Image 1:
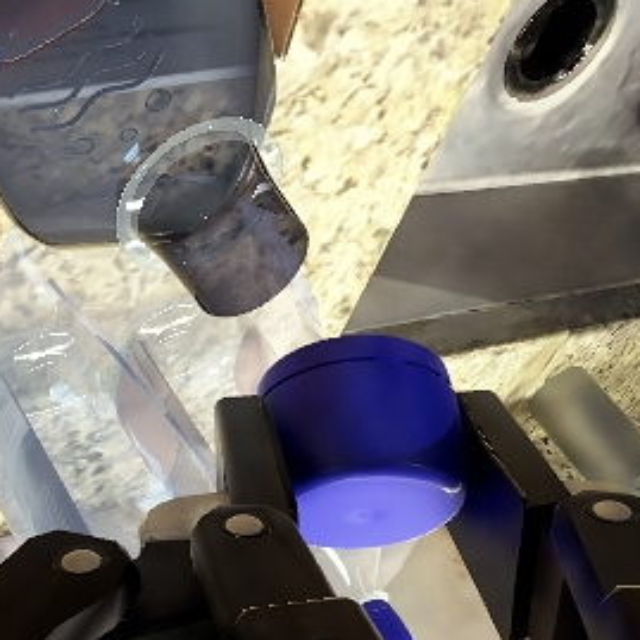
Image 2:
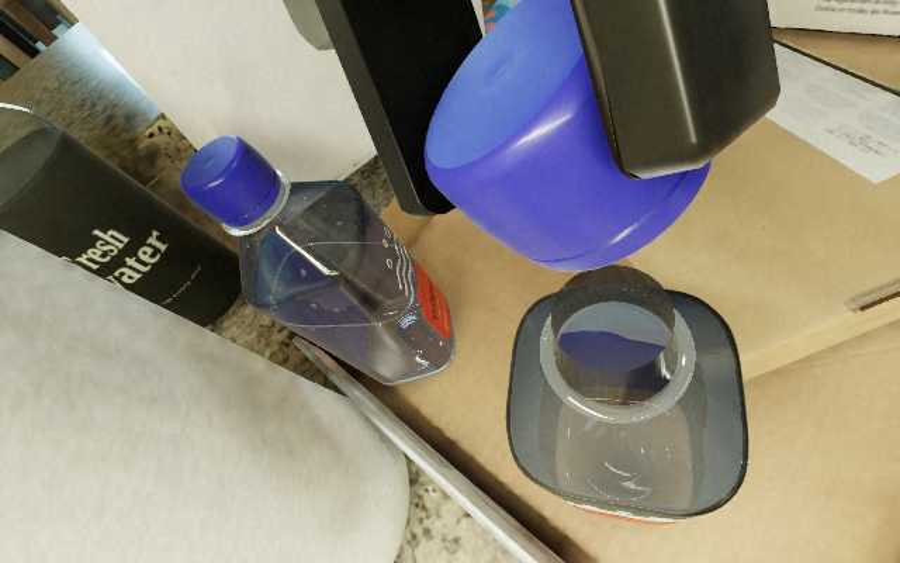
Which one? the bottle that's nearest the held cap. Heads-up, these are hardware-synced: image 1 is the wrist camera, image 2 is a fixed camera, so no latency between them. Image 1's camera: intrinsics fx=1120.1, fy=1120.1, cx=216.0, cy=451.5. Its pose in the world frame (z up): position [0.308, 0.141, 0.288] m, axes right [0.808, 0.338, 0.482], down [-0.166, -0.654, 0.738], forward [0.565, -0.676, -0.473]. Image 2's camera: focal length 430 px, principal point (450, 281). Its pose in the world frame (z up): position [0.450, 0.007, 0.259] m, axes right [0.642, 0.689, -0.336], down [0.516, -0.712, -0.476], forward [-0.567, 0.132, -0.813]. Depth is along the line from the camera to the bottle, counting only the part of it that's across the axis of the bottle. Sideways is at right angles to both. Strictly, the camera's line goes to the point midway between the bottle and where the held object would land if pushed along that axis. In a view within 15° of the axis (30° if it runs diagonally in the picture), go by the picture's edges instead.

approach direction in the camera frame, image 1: [-0.48, -0.74, 0.47]
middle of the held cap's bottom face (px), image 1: (351, 384)
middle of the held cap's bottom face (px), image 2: (603, 181)
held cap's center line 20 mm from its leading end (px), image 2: (511, 83)
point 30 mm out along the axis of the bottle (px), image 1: (347, 393)
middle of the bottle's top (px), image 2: (609, 315)

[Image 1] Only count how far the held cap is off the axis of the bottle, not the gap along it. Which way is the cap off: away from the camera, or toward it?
toward

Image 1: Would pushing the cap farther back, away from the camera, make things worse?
No
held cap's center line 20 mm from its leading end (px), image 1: (364, 503)
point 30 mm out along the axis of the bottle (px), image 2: (602, 225)
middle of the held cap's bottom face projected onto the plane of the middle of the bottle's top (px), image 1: (247, 247)
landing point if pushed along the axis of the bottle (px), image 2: (610, 288)
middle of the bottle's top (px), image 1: (253, 267)
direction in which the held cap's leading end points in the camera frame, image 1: [-0.04, -0.89, 0.46]

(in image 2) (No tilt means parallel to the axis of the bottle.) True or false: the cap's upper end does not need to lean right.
false

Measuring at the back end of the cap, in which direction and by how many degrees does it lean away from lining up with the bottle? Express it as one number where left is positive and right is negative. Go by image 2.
+27°
